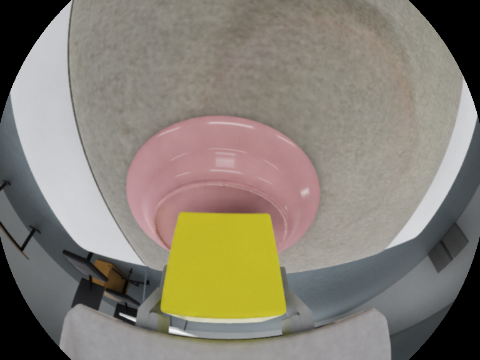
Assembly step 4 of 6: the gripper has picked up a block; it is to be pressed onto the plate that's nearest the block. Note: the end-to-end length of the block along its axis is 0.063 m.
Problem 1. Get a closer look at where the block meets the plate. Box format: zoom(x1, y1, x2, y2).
zoom(80, 20, 370, 310)
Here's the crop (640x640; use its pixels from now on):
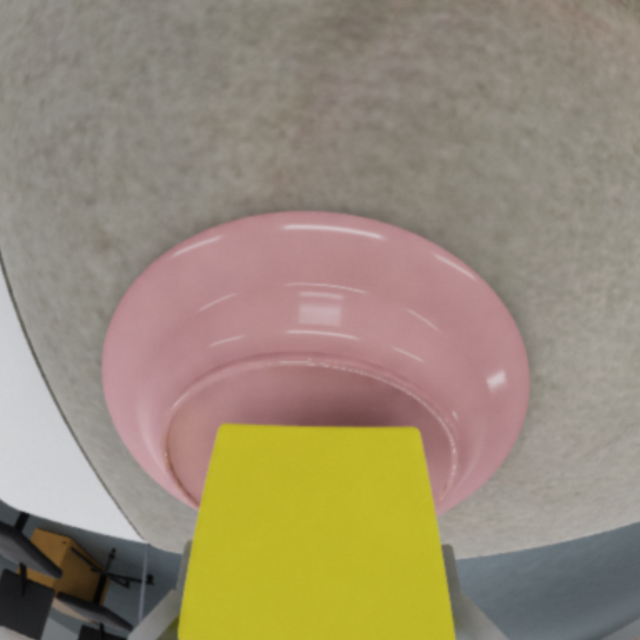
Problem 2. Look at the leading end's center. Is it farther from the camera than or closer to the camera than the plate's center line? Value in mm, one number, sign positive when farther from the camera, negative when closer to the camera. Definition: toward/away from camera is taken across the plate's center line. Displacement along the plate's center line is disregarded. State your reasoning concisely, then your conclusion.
Leading end at x=320, y=477, plate at x=307, y=480
Gap along the axis ≈ 13.3 mm
Pushed straight on, it lands at x=321, y=449
Its miss has a component of 31.7 px closer to the camera
Scale that way ≈ 1.58 px/mm
Offset = 31.7 / 1.58 = 20.1 mm
=> -20.1
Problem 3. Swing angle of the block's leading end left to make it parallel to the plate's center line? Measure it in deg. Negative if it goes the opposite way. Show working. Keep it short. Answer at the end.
Leading end at x=320, y=477
50 mm back along its center line: x=318, y=621
If it were straight, that would be at x=316, y=618
The difference has a component of 2.2 px right
At about 3.65 px/mm, that's 2.2 / 3.65 = 0.6 mm
Its back end leans asin(0.6 / 50) = 1° that way, so its leading end points left
=> -1
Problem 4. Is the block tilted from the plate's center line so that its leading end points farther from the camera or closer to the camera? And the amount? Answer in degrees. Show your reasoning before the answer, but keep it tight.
If it were straight, the block would be seen about 53° from end-on
It's seen about 59° from end-on
Its back end leans 59 - 53 = 6° farther from the camera, so its leading end points closer to the camera
=> 6° closer
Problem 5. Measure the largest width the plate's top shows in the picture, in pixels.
287
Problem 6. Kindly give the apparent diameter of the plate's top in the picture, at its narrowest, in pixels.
179
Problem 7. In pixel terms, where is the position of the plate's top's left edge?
x=170, y=466
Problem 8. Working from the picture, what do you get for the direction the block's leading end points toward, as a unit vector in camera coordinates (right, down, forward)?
[-0.04, -0.64, 0.77]
